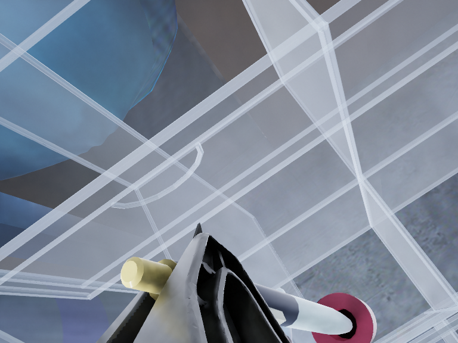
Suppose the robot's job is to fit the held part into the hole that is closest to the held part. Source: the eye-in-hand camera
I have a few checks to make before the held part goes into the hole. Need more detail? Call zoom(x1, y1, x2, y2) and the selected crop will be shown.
zoom(300, 243, 400, 343)
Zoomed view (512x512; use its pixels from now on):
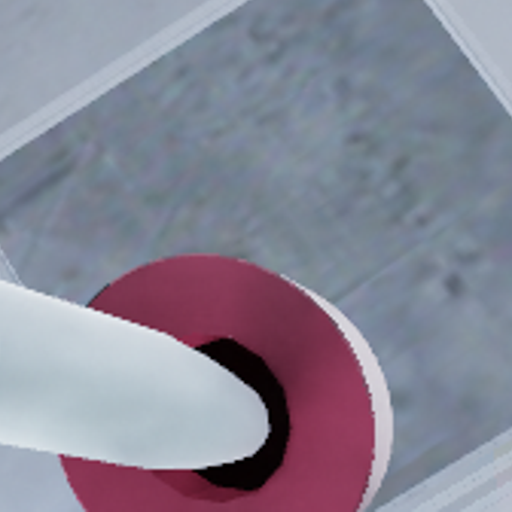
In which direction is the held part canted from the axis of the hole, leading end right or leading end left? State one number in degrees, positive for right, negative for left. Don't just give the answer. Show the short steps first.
Leading end at (255, 426)
50 mm back along its center line: (50, 373)
If it were straight, that would be at (188, 438)
The difference has a component of 136.2 px left
At about 14.16 px/mm, that's 136.2 / 14.16 = 9.6 mm
Its tail end leans asin(9.6 / 50) = 11° that way, so its leading end points right
Final answer: 11
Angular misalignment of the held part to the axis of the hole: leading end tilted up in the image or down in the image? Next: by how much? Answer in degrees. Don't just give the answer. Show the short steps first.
Leading end at (255, 426)
50 mm back along its center line: (50, 373)
If it were straight, that would be at (188, 438)
The difference has a component of 64.6 px up in the image
At about 14.9 px/mm, that's 64.6 / 14.9 = 4.3 mm
Its tail end leans asin(4.3 / 50) = 5° that way, so its leading end points down in the image
Final answer: 5 degrees down
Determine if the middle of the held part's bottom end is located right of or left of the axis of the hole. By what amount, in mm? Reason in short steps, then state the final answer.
Leading end at (255, 426), hole at (208, 416)
Gap along the axis ≈ 0.5 mm
Pushed straight in, it lands at (255, 426)
Its miss has a component of 46.8 px right
Scale that way ≈ 11.29 px/mm
Offset = 46.8 / 11.29 = 4.1 mm
Final answer: 4.1 mm right
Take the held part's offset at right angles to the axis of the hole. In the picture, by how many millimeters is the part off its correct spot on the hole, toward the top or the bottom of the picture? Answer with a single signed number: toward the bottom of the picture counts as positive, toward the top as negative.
+0.8 mm
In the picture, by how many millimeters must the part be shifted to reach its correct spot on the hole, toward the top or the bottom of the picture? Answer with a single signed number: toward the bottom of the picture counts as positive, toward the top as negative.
-0.8 mm
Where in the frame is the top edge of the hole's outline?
(201, 332)
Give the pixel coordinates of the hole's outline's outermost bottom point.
(215, 502)
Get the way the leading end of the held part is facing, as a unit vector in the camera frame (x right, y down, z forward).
[0.52, 0.36, 0.78]
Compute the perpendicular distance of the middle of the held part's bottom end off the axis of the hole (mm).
4.2
